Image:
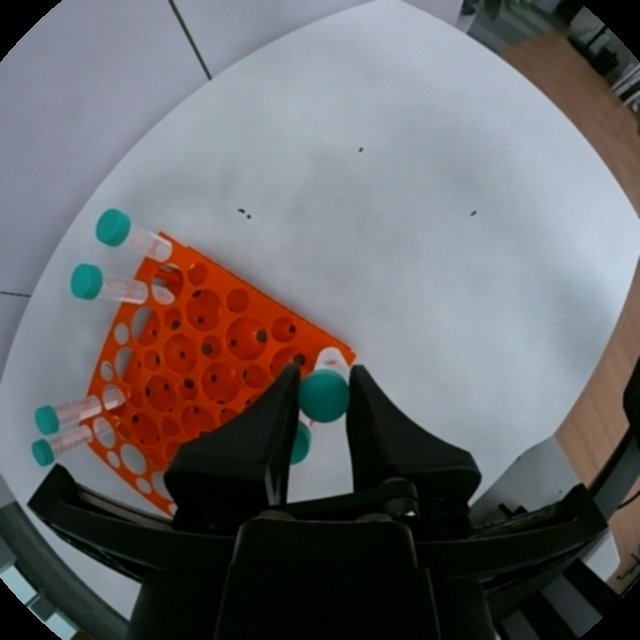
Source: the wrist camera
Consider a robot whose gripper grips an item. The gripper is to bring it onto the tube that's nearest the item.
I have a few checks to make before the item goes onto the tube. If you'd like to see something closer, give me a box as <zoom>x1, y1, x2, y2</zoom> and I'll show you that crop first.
<zoom>260, 350, 370, 460</zoom>
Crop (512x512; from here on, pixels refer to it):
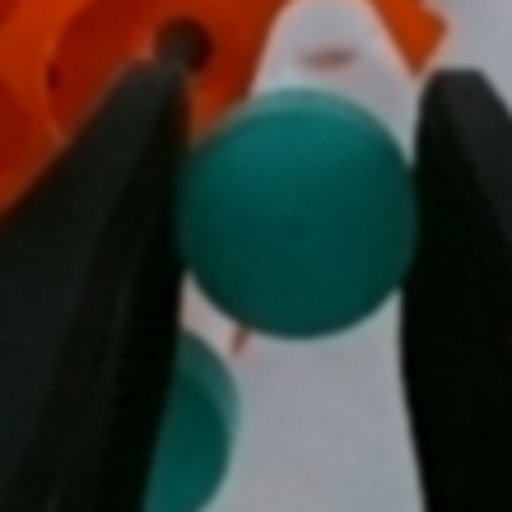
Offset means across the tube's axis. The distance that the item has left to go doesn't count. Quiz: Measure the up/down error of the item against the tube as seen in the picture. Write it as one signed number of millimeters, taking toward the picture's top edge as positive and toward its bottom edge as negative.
-6.4 mm
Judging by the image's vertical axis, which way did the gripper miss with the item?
Down
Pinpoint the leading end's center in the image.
(297, 202)
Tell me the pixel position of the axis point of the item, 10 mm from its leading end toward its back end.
(297, 227)
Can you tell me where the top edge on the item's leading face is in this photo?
(297, 86)
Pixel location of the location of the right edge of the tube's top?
(430, 132)
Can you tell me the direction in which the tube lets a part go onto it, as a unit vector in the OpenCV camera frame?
[0.02, 0.02, 1.00]
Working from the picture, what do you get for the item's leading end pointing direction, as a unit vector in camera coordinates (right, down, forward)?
[0.01, 0.04, 1.00]
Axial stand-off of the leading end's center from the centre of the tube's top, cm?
Can't tell exactly from nearly end-on: roughly 0.00 to 0.40 cm. A side view would help.
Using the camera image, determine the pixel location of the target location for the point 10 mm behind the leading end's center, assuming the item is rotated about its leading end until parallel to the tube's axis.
(296, 230)
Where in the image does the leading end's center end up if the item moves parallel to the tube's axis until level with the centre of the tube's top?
(297, 201)
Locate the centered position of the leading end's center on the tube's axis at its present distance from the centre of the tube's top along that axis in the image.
(336, 133)
